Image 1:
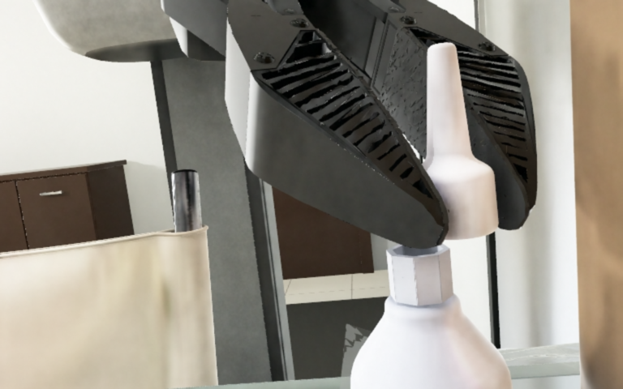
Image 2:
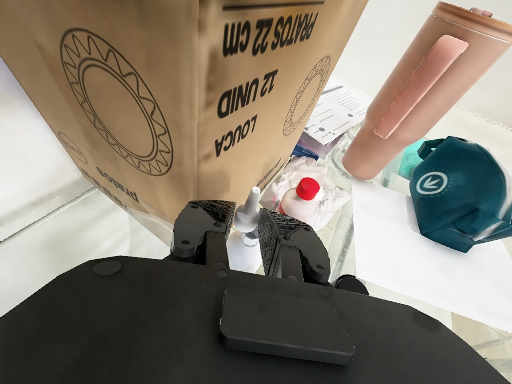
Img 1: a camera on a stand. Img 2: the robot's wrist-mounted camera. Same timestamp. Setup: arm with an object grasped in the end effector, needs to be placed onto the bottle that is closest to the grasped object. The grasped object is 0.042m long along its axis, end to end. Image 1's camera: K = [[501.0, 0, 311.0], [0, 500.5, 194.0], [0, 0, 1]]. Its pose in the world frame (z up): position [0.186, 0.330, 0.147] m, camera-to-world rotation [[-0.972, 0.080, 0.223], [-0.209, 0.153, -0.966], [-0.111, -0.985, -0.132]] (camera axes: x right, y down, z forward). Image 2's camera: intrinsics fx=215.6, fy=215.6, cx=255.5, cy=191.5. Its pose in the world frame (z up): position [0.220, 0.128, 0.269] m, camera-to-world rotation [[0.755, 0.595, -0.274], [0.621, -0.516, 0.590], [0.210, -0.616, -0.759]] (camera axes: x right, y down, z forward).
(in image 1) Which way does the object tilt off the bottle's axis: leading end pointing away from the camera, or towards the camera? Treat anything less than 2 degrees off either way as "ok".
ok
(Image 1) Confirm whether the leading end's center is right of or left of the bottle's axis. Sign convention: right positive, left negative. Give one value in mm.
8.7
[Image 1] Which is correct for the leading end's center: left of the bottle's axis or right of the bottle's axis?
right
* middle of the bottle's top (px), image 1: [417, 249]
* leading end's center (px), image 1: [454, 231]
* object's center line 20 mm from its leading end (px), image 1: [448, 145]
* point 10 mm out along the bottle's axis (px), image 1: [413, 207]
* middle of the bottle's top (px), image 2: [252, 231]
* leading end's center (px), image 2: [245, 222]
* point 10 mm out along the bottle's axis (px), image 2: [254, 225]
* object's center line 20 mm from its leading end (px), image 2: [249, 208]
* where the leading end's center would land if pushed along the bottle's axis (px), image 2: [244, 224]
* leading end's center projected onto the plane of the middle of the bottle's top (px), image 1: [455, 247]
